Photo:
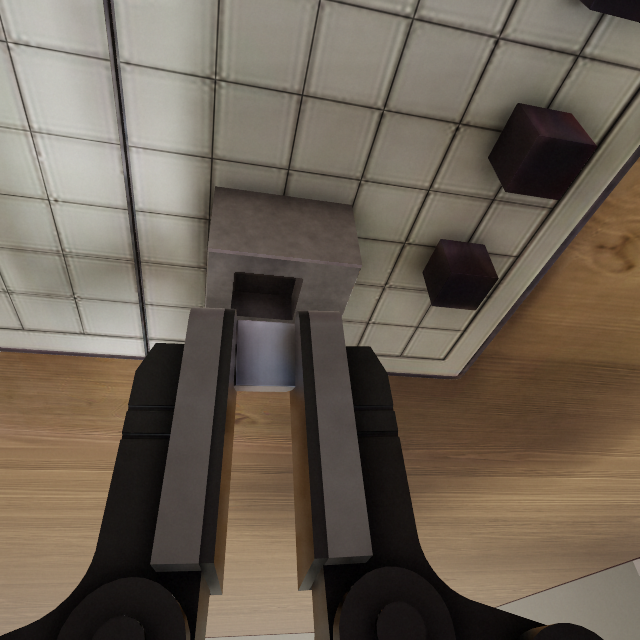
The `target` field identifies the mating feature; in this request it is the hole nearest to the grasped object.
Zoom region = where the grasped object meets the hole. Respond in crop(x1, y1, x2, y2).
crop(120, 180, 340, 400)
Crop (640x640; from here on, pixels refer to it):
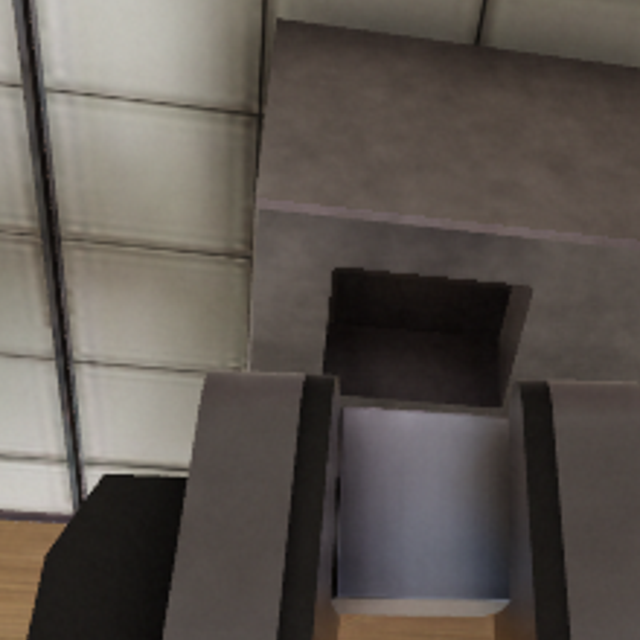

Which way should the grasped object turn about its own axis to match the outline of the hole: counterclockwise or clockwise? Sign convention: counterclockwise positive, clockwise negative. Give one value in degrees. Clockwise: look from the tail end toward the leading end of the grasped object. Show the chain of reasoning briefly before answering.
Across its leading end, its midline runs from (326, 425) to (507, 436)
Matched to the hole, that would run from (325, 427) to (509, 434)
So it's rolled about 6° clockwise
=> 6

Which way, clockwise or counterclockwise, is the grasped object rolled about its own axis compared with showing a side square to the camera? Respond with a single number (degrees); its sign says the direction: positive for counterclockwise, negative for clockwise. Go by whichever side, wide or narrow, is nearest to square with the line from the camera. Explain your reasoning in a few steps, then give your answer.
Across its leading end, its midline runs from (326, 425) to (507, 436)
Square to the camera, that would run from (325, 429) to (510, 432)
So it's rolled about 12° clockwise
=> -12

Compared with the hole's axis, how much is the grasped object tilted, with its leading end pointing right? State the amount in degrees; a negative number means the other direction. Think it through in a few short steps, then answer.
Leading end at (418, 431)
10 mm back along its center line: (416, 597)
If it were straight, that would be at (417, 571)
The difference has a component of 1.3 px left
At about 17.52 px/mm, that's 1.3 / 17.52 = 0.1 mm
Its tail end leans asin(0.1 / 10) = 1° that way, so its leading end points right
=> 1

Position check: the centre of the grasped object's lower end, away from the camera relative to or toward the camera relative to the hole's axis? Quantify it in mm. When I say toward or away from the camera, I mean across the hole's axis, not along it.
0.0 mm

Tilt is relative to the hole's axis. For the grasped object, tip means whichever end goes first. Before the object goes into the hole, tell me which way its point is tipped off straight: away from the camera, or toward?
Toward

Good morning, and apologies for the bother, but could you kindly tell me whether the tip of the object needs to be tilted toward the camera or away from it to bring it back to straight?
Away
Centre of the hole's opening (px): (423, 342)
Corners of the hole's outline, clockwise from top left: (333, 266), (534, 286), (501, 408), (319, 393)
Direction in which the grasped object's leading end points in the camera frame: [-0.01, -0.97, 0.23]
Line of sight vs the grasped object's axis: 78°
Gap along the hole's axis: 7.3 mm
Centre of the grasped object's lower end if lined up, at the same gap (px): (422, 431)
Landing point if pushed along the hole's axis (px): (419, 341)
